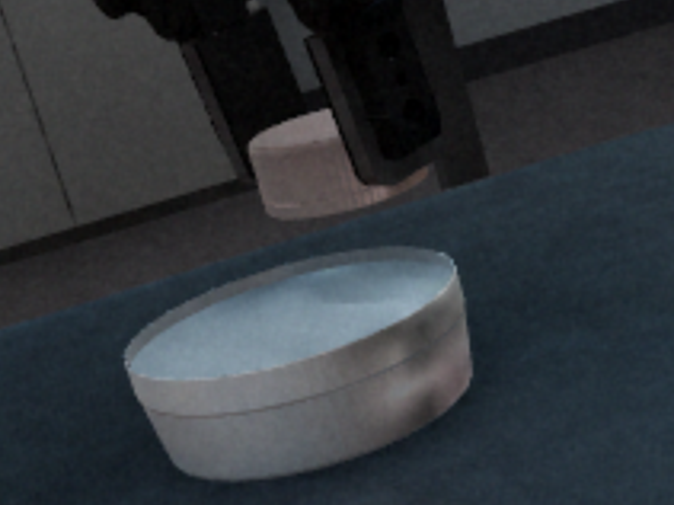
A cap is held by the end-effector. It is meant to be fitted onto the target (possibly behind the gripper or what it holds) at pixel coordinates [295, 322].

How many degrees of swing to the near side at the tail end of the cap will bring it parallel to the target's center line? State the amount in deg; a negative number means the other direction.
1

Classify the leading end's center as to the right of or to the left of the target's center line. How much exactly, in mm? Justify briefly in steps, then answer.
Leading end at (347, 191), target at (295, 322)
Gap along the axis ≈ 23.8 mm
Pushed straight on, it lands at (375, 285)
Its miss has a component of 87.3 px right
Scale that way ≈ 4.3 px/mm
Offset = 87.3 / 4.3 = 20.3 mm
Answer: 20.3 mm right

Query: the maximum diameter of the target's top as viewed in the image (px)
338

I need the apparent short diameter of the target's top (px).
96

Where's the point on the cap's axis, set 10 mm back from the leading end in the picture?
(336, 151)

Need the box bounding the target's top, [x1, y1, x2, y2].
[131, 260, 457, 393]

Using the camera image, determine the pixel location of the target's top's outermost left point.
(129, 370)

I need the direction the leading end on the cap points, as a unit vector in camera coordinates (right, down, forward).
[0.20, 0.92, 0.34]

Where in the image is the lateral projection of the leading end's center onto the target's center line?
(265, 227)
